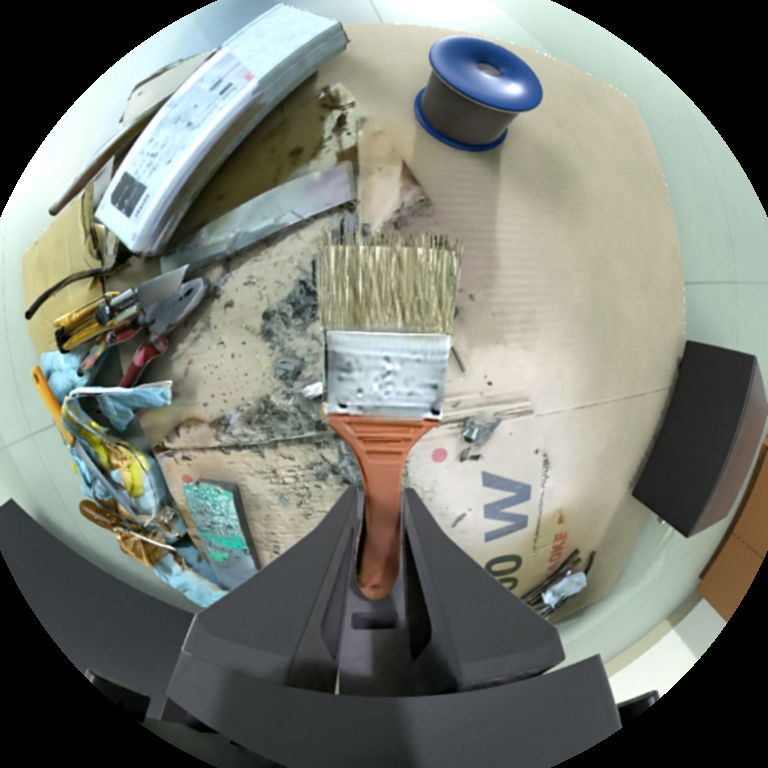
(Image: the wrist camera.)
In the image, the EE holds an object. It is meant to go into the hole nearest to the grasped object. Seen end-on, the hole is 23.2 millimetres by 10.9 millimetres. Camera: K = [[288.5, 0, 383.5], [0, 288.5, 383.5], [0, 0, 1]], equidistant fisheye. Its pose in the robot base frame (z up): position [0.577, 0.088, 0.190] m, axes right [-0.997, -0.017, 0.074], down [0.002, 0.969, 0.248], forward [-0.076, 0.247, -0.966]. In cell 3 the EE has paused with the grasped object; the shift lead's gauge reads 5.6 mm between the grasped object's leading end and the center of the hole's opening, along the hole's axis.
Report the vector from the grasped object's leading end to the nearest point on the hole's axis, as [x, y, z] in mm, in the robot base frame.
[0.8, 0.0, 12.5]
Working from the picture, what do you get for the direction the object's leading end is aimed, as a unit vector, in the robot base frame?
[0.02, 1.00, 0.01]
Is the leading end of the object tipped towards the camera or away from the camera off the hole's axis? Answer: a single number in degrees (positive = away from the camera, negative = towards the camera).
-1
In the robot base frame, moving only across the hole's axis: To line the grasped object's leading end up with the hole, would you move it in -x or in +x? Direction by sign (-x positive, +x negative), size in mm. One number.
-1
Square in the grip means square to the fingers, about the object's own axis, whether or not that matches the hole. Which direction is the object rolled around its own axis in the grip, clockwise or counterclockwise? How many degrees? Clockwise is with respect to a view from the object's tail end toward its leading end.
Counterclockwise, 7°
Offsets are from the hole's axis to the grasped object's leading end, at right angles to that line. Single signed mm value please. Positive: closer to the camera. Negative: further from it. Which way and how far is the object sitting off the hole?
-12
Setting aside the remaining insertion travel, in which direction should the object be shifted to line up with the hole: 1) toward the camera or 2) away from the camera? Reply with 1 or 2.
1
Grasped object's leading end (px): (375, 595)
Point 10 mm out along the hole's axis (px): (375, 611)
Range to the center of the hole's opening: 15.5 cm
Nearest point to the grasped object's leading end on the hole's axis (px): (375, 615)
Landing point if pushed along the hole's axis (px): (375, 600)
